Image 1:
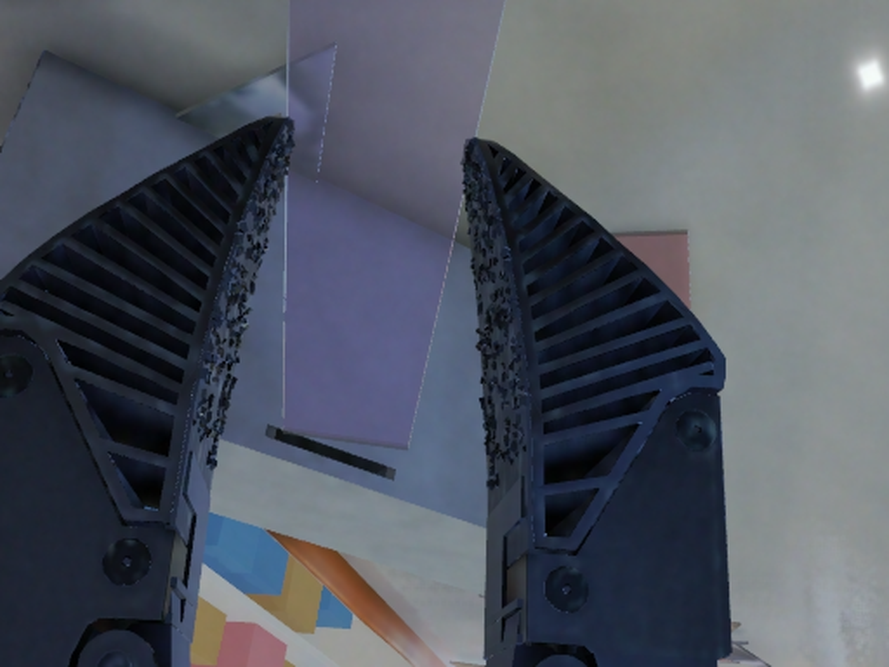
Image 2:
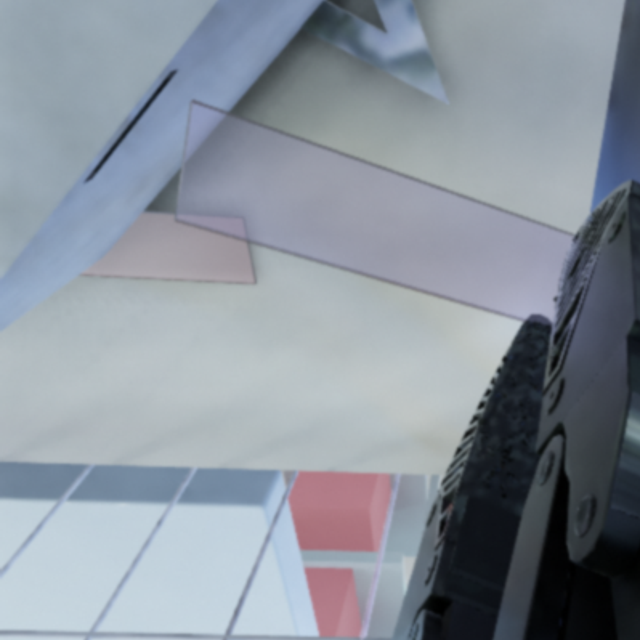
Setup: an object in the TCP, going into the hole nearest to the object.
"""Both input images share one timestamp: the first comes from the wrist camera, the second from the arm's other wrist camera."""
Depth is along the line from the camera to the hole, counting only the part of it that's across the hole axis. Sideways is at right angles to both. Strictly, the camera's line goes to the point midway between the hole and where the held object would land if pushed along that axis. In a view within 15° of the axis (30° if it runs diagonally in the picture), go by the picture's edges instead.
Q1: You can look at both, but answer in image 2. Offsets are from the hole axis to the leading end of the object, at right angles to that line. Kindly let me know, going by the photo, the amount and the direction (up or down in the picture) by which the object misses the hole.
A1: Up, 1.4 mm
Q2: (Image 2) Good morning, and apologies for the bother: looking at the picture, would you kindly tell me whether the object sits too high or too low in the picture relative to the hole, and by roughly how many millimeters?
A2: Too high, by 1.4 mm
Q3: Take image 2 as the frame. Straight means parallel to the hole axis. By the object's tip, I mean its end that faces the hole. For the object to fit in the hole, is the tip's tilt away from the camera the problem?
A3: Yes
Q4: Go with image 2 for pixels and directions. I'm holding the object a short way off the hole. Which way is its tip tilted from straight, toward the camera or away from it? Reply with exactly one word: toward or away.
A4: away
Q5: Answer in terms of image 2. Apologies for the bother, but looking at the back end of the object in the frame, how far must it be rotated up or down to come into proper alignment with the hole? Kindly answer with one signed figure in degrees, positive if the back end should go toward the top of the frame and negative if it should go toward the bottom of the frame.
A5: -24.0°
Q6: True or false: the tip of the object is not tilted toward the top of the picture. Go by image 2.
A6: True
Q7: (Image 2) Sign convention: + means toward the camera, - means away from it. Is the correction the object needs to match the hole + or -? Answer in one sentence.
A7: The correction is -.
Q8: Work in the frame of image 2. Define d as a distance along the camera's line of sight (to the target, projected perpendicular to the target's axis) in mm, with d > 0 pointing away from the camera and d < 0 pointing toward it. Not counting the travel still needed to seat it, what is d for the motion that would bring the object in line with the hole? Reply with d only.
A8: 1.8
